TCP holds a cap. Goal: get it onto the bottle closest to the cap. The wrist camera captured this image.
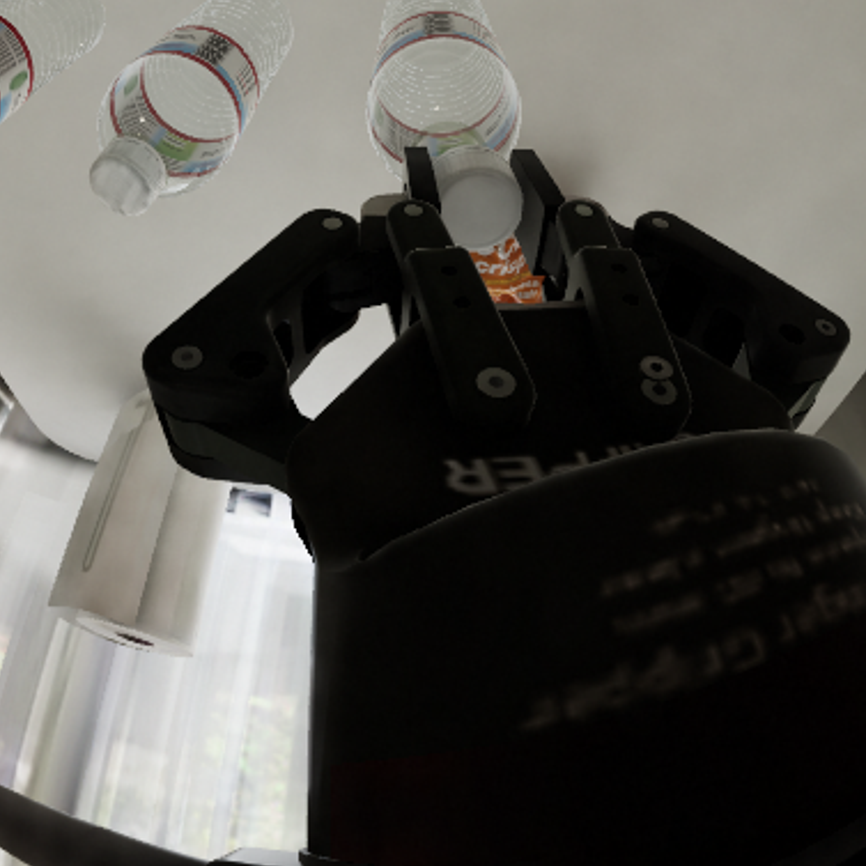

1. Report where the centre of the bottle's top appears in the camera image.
x=448, y=159

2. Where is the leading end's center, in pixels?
x=468, y=188

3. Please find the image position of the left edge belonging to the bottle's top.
x=407, y=164

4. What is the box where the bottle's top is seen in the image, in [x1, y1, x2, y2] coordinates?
[407, 123, 489, 194]

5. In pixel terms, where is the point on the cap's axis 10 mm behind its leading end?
x=474, y=204

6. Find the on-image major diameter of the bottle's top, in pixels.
82 px

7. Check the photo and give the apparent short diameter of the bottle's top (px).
70 px

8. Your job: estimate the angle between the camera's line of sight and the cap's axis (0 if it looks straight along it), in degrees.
29.0 degrees

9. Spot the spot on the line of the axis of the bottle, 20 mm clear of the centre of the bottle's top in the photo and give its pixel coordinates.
x=450, y=190

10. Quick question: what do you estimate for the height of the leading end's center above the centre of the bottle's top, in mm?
34.3 mm

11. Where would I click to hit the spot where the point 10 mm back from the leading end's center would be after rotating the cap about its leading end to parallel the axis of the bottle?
x=471, y=207

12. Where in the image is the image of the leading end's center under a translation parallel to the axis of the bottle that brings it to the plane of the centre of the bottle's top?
x=461, y=133

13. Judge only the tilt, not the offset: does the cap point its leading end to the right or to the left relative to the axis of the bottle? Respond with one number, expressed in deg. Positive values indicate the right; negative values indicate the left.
-4.8

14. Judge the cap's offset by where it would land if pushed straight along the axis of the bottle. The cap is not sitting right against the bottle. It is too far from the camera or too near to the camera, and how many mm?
Too near to the camera, by 10.0 mm.

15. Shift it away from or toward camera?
Away

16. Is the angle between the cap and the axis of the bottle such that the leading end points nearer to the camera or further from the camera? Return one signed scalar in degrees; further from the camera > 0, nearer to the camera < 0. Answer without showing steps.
5.6

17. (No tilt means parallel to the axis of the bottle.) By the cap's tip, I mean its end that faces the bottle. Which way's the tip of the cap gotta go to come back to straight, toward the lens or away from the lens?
Toward

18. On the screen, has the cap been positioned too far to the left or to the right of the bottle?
It has been positioned too far to the right.

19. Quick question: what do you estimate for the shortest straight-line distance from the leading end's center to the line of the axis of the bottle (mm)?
11.5 mm
